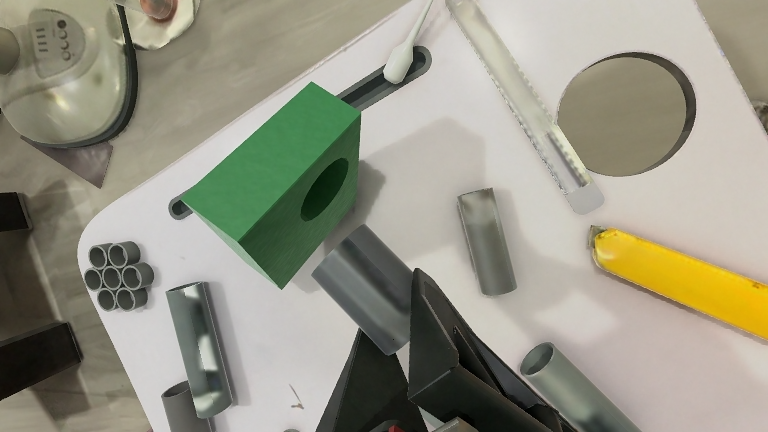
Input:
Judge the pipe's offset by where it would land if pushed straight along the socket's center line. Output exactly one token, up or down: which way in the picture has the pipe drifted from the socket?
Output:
down
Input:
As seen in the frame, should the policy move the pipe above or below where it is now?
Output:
Above
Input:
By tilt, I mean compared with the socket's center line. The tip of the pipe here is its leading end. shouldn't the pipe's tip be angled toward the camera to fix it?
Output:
no
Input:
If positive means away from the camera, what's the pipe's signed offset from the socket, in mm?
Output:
-17.1 mm
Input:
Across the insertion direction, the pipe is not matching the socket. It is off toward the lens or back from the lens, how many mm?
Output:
Toward the lens, 17.1 mm.
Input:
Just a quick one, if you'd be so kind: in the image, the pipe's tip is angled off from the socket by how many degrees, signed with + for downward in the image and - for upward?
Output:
-10°
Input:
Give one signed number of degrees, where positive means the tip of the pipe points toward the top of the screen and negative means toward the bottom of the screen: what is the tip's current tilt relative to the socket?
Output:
10
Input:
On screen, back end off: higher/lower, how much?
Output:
Lower, 10°
